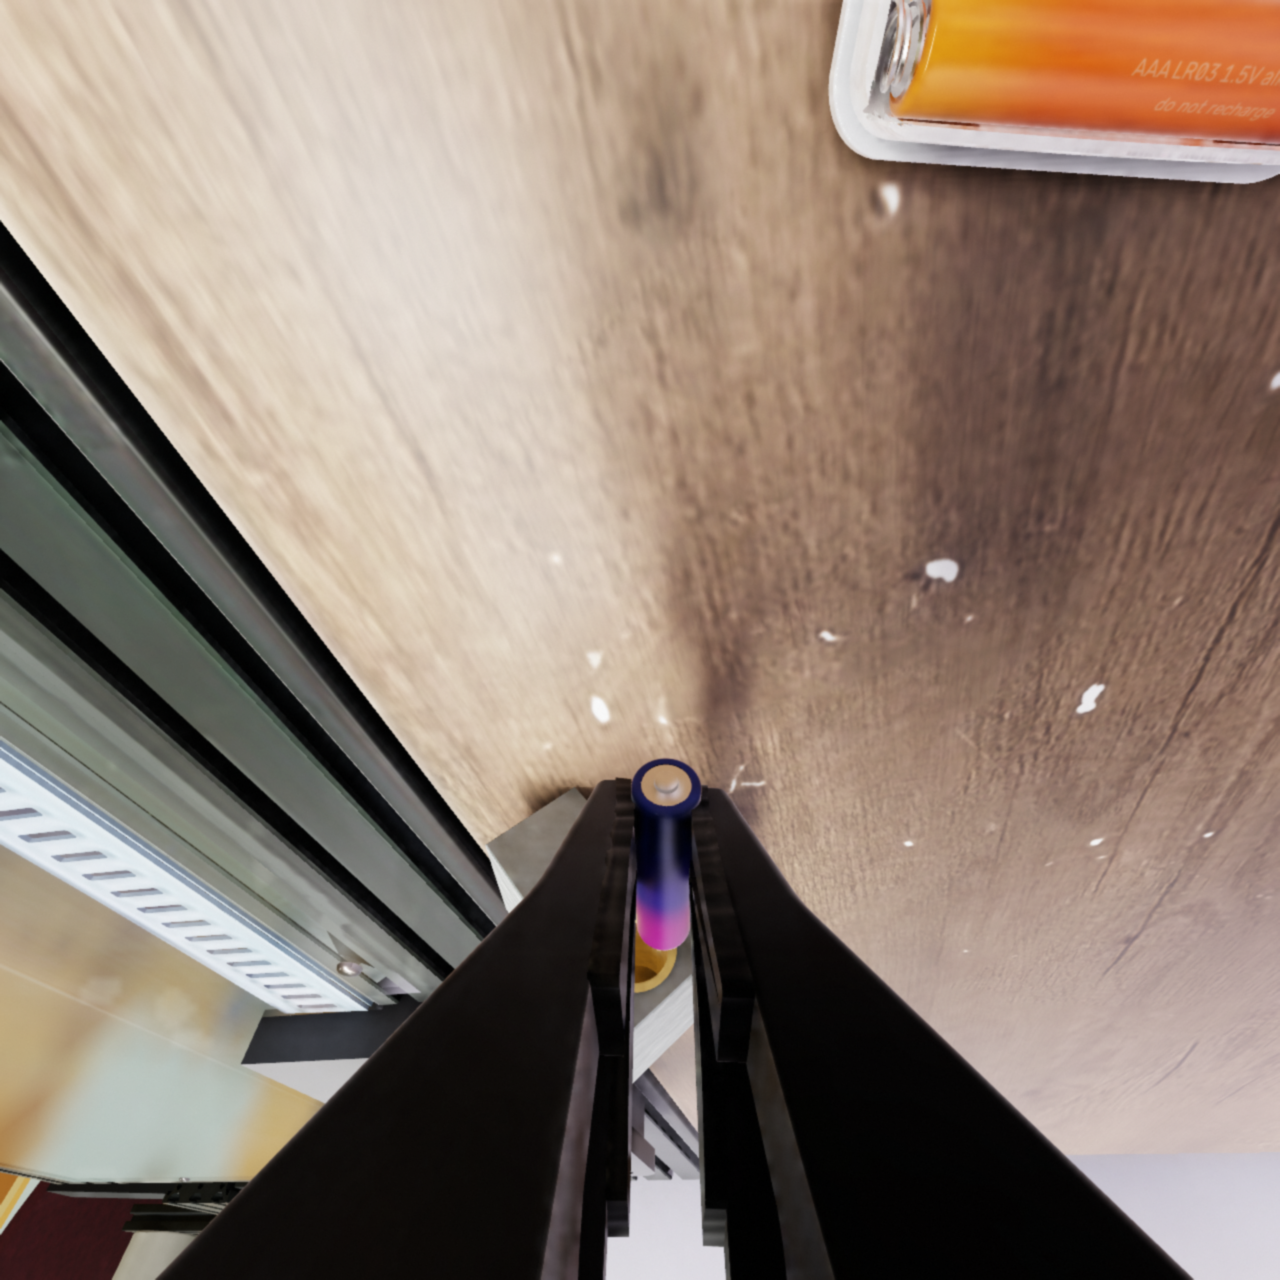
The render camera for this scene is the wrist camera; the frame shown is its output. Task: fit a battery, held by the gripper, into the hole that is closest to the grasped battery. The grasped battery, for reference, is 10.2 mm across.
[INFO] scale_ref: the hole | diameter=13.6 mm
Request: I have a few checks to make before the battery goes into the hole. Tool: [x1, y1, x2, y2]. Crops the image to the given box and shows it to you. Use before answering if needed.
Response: [470, 780, 740, 1050]
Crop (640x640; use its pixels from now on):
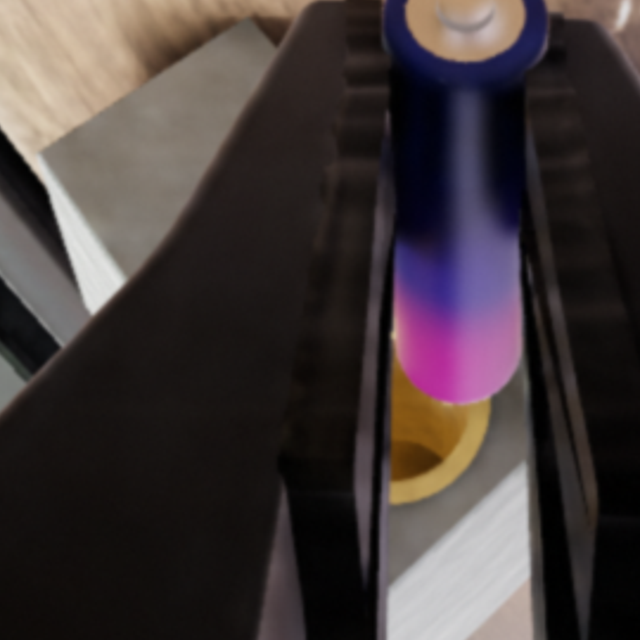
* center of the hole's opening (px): [392, 396]
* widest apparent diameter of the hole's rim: 165 px
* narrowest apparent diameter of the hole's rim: 157 px
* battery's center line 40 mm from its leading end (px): [464, 44]
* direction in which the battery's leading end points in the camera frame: [0.02, 0.77, 0.64]
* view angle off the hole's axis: 22 degrees
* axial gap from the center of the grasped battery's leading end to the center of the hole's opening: 11.5 mm
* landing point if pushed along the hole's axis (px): [456, 403]
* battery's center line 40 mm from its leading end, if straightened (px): [467, 50]

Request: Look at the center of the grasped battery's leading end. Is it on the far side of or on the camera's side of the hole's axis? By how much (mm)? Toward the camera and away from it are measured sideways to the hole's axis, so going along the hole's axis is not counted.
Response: camera's side, 0.6 mm

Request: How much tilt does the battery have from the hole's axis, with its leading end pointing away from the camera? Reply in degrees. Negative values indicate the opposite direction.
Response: -1

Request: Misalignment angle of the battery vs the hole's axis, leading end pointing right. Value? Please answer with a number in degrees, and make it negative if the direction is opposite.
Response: 0

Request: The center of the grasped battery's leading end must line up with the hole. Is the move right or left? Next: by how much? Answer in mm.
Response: left, 5.5 mm

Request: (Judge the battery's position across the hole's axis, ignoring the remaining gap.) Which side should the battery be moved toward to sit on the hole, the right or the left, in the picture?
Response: left

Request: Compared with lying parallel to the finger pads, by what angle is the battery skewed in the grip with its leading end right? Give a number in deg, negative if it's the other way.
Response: 0
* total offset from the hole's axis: 5.6 mm
